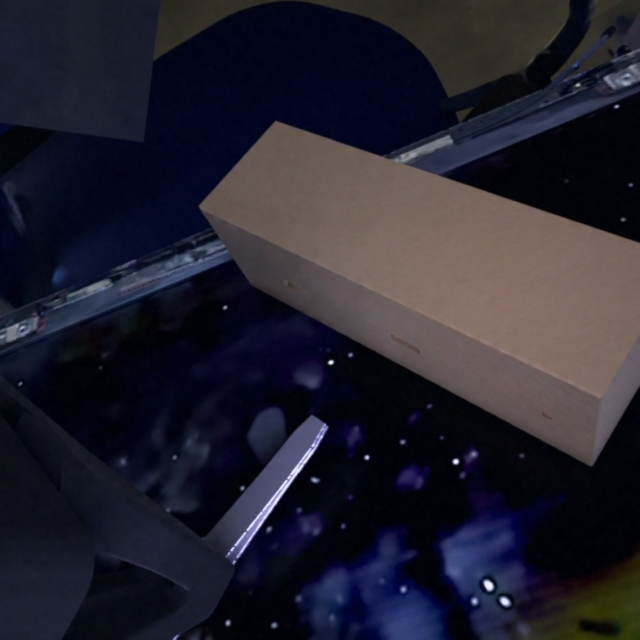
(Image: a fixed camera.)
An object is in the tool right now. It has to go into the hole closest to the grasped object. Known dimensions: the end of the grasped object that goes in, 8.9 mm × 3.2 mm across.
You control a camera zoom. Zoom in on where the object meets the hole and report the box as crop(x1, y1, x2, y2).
crop(190, 250, 440, 500)
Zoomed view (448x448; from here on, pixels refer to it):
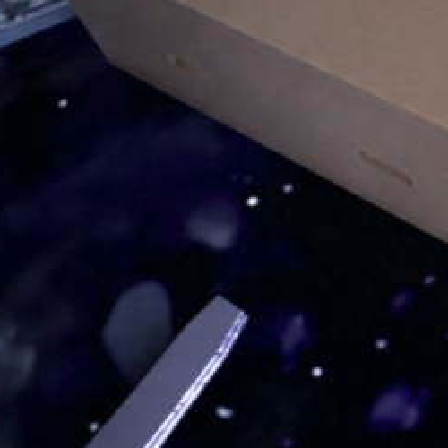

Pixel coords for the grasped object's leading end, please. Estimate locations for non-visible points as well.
(233, 306)

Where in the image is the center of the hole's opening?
(385, 168)

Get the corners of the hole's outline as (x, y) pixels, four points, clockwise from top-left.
(358, 149), (409, 175), (413, 187), (363, 161)

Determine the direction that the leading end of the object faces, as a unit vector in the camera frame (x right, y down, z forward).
[0.61, -0.77, 0.20]

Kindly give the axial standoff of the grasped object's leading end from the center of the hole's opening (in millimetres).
30.0 mm

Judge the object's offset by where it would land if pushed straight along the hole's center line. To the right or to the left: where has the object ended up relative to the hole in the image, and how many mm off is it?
To the left, 6.3 mm

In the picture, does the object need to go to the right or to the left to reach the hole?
It needs to go to the right.

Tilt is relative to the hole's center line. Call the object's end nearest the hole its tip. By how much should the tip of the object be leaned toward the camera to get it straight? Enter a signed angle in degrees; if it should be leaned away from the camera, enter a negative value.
-4°

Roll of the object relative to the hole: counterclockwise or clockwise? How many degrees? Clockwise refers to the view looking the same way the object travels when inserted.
counterclockwise, 10 degrees

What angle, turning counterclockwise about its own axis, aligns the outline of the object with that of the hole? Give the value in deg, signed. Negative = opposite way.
-10

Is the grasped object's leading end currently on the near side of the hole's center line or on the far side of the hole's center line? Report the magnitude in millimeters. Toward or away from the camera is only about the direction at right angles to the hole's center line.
far side, 5.3 mm
